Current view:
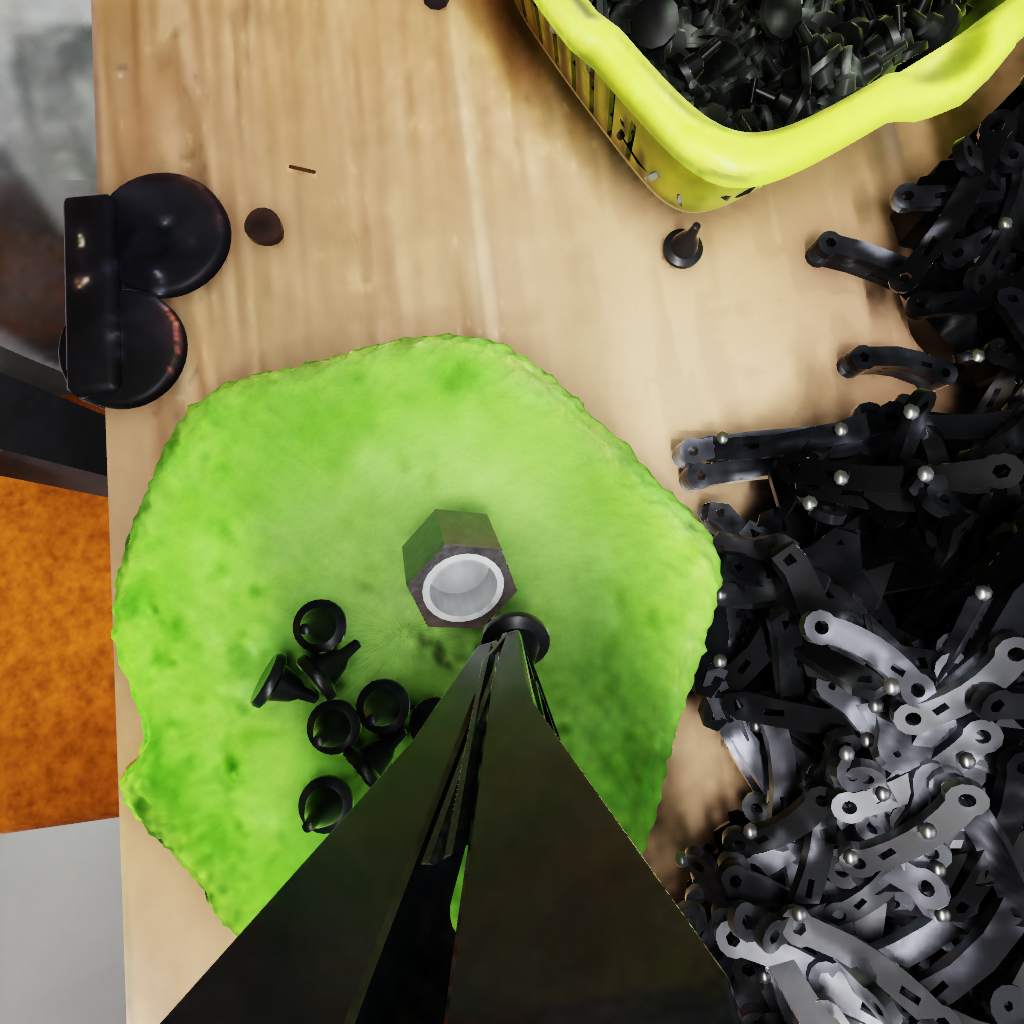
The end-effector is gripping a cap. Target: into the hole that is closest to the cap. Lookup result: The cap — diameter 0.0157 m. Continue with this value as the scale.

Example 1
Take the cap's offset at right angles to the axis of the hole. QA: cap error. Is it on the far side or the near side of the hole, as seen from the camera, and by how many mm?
Far side, 4.8 mm

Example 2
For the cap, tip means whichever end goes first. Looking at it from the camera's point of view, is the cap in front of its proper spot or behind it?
behind

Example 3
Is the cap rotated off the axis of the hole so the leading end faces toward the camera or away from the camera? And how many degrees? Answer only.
Away, 3 degrees

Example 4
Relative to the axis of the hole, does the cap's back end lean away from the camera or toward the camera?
Toward

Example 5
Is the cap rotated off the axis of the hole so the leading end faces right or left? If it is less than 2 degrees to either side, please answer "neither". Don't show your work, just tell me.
Right

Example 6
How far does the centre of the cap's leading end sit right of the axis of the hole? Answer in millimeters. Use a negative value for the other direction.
+8.4

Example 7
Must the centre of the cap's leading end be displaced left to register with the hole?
Yes
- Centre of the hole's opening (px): [463, 588]
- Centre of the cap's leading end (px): [515, 635]
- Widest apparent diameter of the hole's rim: 69 px
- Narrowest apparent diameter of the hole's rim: 55 px
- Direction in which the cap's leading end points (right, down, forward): [-0.05, -0.47, 0.88]
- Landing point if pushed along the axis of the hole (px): [499, 592]
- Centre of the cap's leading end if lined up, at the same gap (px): [475, 632]
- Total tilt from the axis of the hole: 11 degrees
